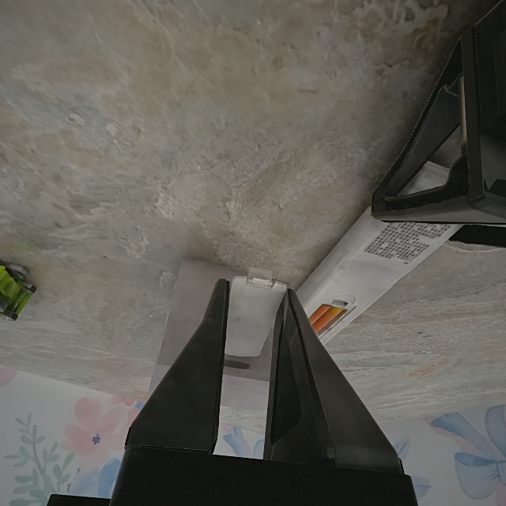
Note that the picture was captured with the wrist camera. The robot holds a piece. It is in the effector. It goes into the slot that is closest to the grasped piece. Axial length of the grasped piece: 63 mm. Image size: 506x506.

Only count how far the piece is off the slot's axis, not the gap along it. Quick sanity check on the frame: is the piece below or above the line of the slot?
Above
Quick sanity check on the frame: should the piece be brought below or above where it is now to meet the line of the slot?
Below
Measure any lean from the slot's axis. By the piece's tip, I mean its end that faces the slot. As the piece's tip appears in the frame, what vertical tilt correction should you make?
Tip tilted up
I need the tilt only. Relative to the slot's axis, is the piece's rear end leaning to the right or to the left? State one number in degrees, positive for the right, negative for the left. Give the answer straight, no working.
-7
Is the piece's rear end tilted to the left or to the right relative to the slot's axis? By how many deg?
left, 7 degrees
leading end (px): (237, 354)
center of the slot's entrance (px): (229, 363)
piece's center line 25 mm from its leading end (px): (245, 328)
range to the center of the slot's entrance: 19.7 cm
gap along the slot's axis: 0.0118 m
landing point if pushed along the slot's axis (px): (231, 361)
